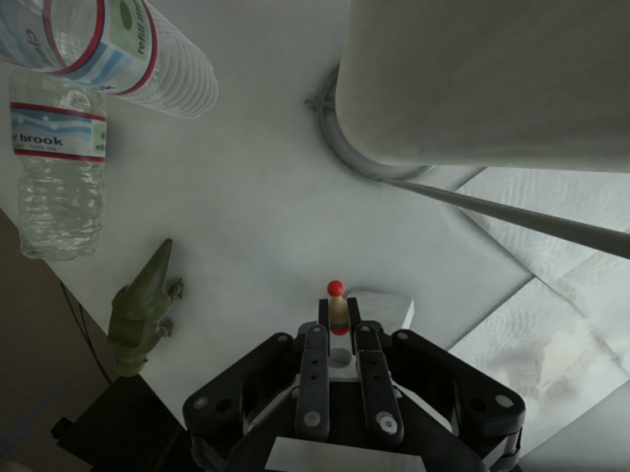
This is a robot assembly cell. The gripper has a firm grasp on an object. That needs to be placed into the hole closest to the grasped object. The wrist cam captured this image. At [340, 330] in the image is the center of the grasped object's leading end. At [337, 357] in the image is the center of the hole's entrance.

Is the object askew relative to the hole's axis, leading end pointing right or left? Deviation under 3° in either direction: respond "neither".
neither
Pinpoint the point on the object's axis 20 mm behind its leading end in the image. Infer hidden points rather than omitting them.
[337, 306]
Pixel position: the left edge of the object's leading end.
[330, 331]
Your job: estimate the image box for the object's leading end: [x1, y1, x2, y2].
[330, 325, 349, 336]
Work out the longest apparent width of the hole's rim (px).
28 px
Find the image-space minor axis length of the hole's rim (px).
20 px
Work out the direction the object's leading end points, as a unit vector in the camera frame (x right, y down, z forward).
[0.11, 0.95, 0.28]
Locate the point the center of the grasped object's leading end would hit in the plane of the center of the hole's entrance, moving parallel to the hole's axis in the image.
[343, 357]
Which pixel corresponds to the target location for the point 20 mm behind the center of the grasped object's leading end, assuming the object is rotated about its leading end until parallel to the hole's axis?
[337, 306]
